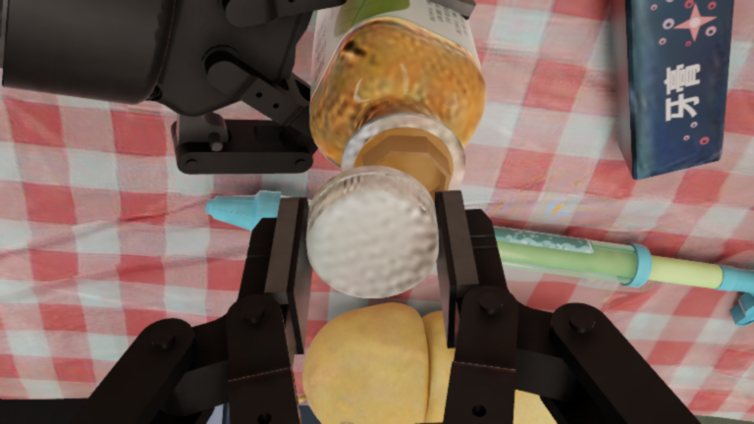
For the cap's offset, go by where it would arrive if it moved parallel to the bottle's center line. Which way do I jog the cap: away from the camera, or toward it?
away

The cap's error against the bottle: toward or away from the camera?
Toward

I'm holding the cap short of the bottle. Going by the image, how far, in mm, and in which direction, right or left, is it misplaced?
11 mm, left

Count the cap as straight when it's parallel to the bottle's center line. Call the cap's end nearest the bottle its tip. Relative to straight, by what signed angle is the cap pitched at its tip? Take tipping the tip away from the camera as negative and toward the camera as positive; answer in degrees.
-5°
